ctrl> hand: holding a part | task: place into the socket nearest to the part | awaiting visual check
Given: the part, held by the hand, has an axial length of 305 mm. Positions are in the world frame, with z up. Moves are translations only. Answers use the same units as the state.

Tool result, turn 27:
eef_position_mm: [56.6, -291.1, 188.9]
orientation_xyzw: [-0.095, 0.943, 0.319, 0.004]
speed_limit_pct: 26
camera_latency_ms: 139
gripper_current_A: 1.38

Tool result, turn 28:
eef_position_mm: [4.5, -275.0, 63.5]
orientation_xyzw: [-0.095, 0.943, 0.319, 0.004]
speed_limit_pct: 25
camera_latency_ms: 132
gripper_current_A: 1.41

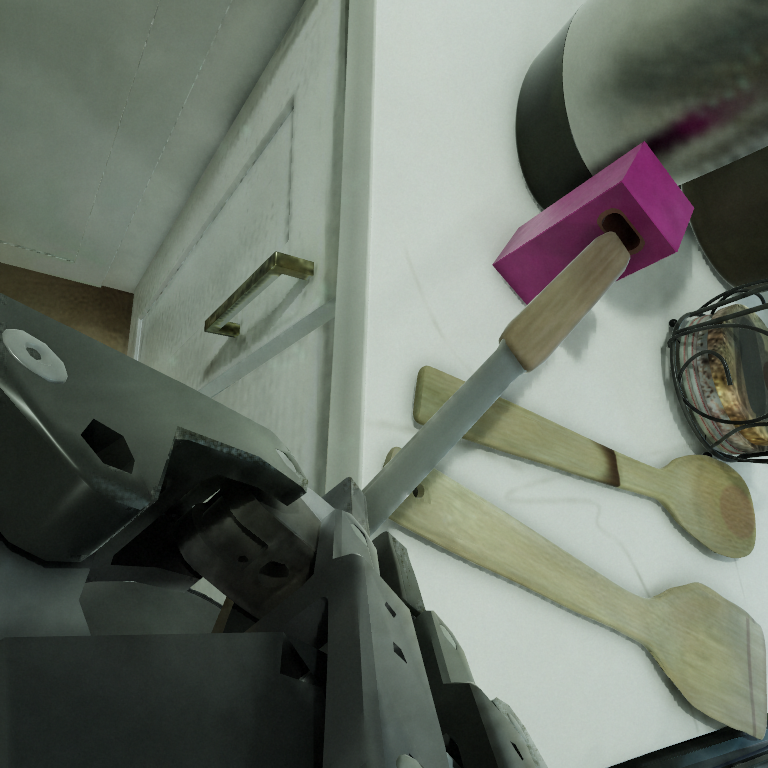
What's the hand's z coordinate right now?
63.5 mm
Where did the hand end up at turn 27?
[56.6, -291.1, 188.9]
